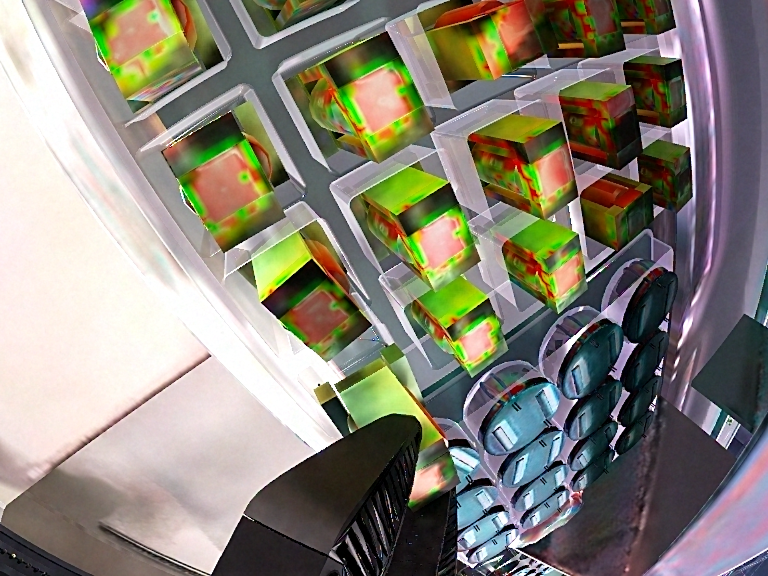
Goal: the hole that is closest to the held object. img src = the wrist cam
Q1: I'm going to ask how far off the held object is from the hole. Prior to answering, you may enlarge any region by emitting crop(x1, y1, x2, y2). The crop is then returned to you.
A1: crop(160, 220, 470, 530)
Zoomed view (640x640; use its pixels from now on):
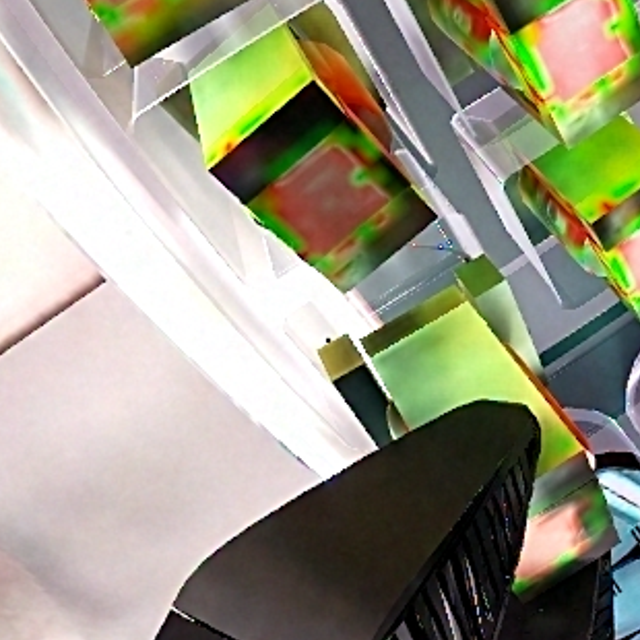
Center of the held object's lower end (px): [420, 341]
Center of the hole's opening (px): [414, 331]
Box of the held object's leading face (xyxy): [324, 256, 505, 417]
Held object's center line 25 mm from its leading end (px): [475, 424]
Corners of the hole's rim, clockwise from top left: [276, 321], [460, 207], [534, 335], [376, 434]
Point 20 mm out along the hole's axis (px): [450, 396]
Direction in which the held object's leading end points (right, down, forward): [-0.42, -0.40, 0.82]
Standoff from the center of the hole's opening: 3 mm
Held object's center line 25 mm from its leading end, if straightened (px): [467, 427]
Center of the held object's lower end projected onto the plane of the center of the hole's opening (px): [414, 330]
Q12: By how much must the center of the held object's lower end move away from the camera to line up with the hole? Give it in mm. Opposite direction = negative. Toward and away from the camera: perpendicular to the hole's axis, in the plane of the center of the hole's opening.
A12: 0
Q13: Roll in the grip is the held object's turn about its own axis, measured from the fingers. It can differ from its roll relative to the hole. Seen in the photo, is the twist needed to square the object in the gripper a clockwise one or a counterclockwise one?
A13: It's a counterclockwise twist.
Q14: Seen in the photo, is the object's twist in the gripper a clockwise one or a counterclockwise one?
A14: It's a clockwise twist.
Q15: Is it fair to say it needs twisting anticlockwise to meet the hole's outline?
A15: Yes
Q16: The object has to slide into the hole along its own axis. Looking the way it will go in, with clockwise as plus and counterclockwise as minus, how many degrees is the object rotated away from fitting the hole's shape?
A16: +5°
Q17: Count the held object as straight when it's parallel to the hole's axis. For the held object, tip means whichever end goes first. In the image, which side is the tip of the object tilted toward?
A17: Left
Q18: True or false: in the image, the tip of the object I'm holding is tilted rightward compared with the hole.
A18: False
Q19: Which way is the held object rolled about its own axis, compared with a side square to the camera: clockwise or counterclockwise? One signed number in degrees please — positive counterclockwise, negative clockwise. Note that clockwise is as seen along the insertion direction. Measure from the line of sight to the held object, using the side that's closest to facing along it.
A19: -3
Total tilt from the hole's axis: 3°
